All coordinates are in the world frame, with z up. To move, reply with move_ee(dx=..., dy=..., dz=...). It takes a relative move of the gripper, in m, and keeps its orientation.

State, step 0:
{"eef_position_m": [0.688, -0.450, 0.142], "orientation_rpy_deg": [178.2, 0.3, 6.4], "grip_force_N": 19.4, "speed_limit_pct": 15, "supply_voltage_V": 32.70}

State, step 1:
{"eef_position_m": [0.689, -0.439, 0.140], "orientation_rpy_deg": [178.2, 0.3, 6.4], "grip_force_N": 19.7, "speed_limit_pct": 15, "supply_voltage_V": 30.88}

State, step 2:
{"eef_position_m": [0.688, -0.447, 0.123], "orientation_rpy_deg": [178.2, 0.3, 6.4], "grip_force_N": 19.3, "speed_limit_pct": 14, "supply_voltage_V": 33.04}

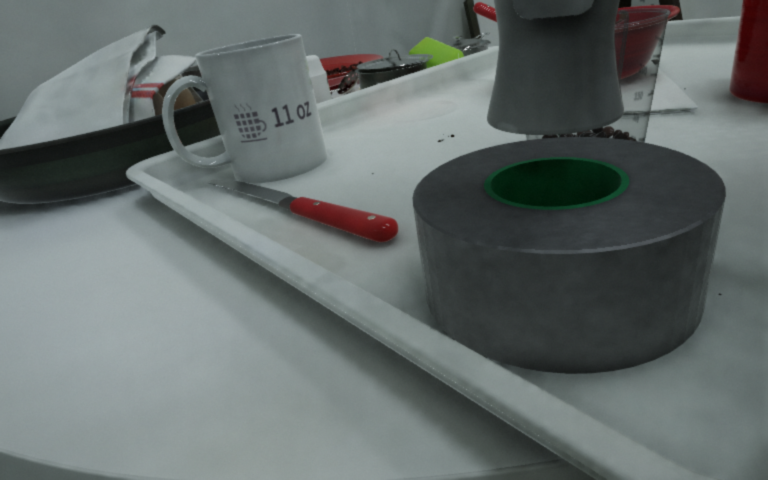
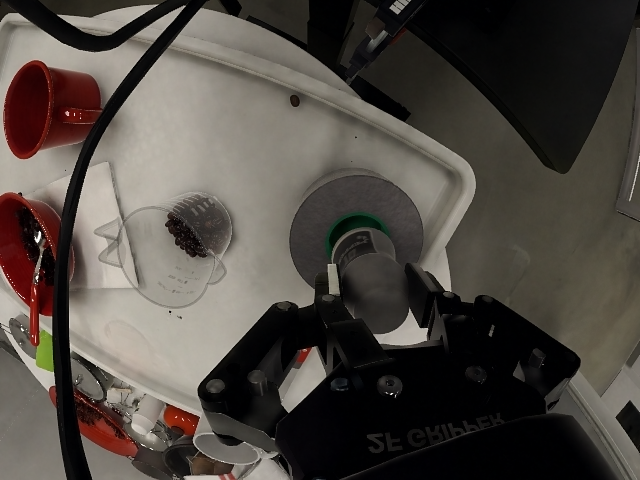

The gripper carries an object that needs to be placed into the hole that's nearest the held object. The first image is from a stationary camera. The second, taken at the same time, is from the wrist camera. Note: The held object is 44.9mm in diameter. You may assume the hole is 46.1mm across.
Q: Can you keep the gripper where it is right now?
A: move_ee(dx=0.000, dy=0.000, dz=0.000)
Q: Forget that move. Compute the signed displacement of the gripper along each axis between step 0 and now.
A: [0.000, 0.003, -0.019]
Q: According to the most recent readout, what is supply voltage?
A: 33.04 V
